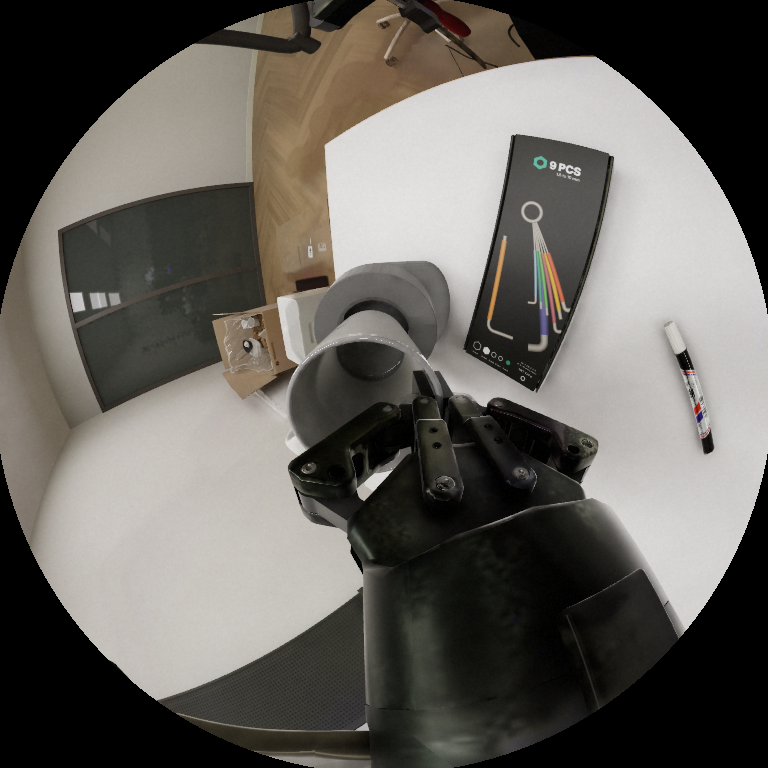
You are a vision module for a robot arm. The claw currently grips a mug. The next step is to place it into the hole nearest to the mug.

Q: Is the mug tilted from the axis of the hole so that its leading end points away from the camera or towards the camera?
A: away

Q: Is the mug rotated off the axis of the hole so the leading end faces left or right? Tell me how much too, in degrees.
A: left, 2 deg

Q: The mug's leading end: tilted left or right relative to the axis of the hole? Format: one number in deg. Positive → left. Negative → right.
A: 2
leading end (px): (370, 346)
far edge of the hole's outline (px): (368, 361)
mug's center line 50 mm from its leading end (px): (368, 364)
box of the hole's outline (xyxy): [339, 300, 409, 362]
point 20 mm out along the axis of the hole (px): (372, 342)
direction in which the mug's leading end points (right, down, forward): [-0.02, -0.41, 0.91]
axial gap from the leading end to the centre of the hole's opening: 28.0 mm
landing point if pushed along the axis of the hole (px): (373, 333)
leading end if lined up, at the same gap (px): (371, 346)
